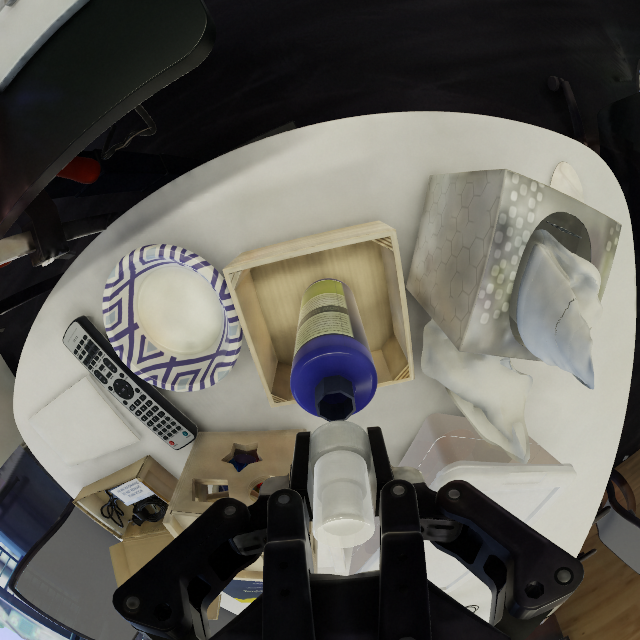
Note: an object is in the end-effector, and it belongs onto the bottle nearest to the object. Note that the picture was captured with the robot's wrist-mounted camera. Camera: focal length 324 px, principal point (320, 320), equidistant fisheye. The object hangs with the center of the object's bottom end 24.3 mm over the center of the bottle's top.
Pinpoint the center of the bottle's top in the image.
(335, 407)

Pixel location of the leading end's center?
(339, 443)

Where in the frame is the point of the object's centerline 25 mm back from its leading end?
(341, 482)

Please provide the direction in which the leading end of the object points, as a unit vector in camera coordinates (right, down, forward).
[0.01, -0.32, 0.95]

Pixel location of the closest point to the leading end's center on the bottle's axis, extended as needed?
(338, 439)

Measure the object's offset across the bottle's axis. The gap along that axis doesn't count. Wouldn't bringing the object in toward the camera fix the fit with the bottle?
Yes

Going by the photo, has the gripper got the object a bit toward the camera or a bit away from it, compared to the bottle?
A bit away from the camera, 3.0 mm.

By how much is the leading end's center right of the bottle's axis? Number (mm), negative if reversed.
0.4

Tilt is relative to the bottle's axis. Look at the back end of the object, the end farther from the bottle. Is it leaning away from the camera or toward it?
Toward it

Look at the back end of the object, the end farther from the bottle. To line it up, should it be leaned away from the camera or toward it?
Away
